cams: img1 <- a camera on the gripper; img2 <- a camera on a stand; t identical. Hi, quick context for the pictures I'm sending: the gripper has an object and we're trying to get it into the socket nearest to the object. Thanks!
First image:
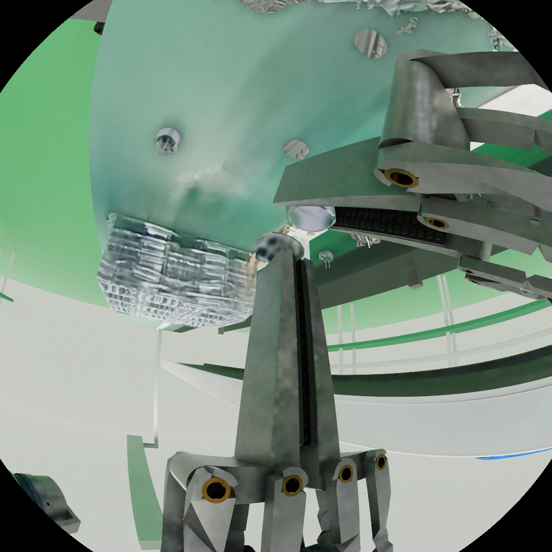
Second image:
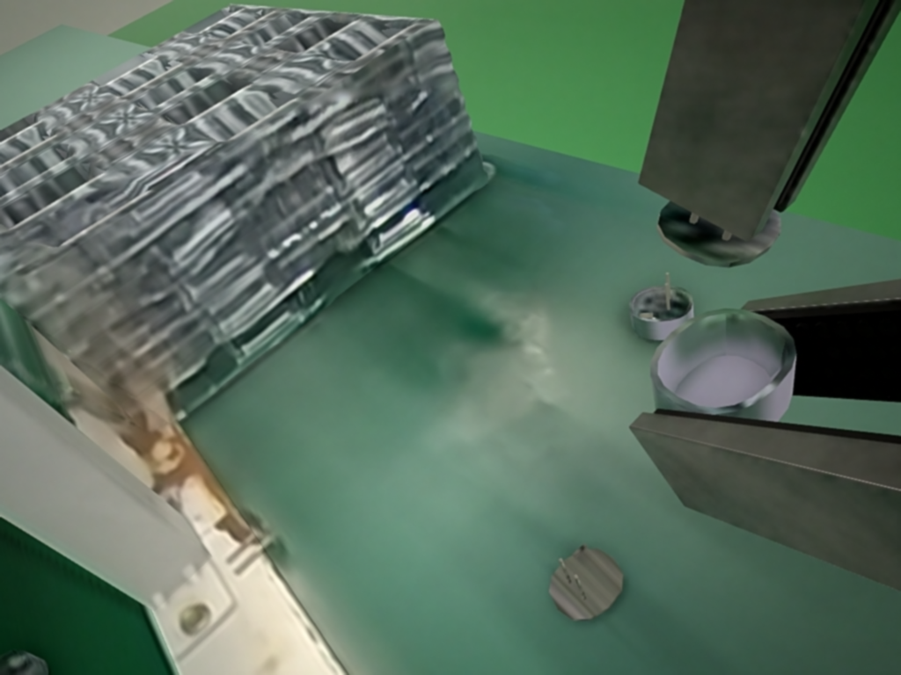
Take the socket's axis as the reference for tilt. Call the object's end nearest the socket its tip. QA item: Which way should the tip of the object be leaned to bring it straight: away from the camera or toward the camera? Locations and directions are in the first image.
The tip should be leaned 18° toward the camera.
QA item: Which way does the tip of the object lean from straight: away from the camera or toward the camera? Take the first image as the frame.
The tip leans 18° away from the camera.
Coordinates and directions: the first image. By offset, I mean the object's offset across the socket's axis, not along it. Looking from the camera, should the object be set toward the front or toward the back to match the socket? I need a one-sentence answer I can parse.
It should be set toward the back.
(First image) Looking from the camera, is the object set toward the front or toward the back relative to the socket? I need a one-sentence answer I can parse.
It is set toward the front.
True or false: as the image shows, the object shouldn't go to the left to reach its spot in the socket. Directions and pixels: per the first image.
True
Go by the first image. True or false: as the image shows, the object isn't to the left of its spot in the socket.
False
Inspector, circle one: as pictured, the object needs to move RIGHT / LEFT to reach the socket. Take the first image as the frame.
Right
